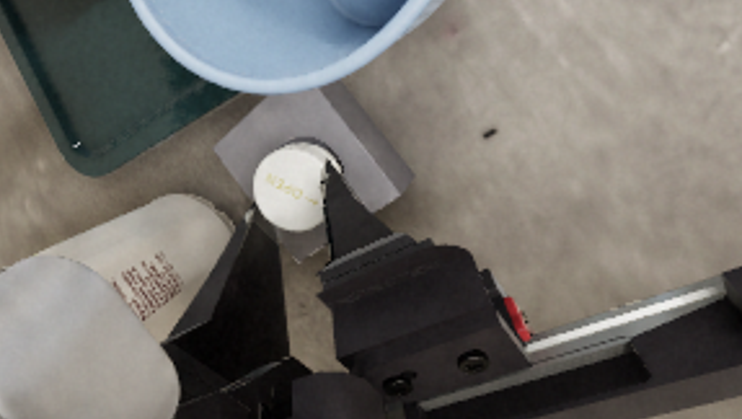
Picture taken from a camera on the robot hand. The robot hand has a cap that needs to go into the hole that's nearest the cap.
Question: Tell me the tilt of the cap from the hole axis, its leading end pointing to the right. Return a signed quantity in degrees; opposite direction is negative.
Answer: -5.6

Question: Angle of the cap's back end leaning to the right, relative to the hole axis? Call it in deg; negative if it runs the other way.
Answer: 5.6

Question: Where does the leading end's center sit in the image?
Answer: (304, 182)

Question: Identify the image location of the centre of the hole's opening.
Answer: (306, 176)

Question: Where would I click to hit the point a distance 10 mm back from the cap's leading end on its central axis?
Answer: (296, 188)

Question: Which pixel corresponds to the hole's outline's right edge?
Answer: (344, 180)

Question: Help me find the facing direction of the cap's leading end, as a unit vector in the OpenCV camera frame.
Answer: [0.35, -0.20, 0.91]

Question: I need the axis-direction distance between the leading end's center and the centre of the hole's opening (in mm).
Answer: 10.1

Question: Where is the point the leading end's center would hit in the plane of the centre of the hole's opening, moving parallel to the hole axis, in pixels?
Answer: (313, 175)

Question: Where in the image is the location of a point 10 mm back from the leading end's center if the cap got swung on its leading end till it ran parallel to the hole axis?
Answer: (293, 189)
